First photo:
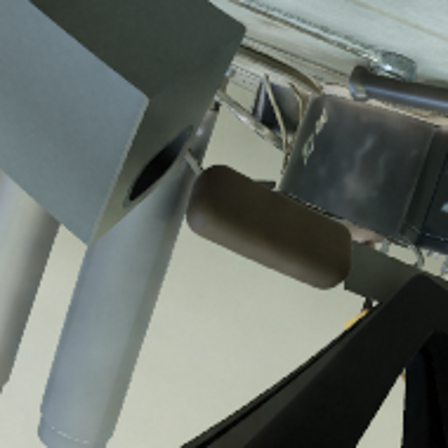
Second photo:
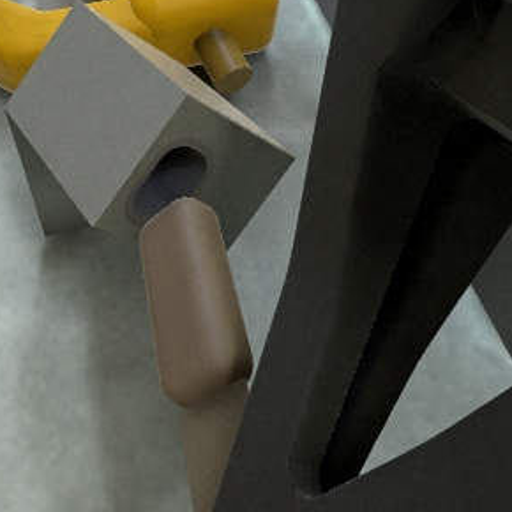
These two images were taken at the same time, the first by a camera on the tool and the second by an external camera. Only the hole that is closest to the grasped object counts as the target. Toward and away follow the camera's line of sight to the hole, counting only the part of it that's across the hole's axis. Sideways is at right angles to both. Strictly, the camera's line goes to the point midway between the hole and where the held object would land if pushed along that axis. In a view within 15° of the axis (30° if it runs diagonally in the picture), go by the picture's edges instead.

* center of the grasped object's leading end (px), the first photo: (194, 190)
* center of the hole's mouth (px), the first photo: (159, 166)
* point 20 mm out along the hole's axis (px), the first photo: (252, 234)
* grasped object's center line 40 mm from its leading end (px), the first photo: (373, 273)
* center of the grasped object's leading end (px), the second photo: (175, 214)
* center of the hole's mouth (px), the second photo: (170, 185)
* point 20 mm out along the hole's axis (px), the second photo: (233, 252)
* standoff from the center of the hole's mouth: 7 mm
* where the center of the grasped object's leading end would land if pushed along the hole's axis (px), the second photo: (155, 192)
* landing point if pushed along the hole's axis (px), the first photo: (162, 167)
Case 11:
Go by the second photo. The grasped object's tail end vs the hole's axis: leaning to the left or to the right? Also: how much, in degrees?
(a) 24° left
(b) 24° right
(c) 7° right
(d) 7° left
a
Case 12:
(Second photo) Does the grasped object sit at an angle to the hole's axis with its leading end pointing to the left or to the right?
right
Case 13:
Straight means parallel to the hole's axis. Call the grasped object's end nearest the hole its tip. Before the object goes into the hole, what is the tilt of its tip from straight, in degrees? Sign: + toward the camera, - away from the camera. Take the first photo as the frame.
+22°
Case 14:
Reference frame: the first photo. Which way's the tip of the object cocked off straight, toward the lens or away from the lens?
Toward
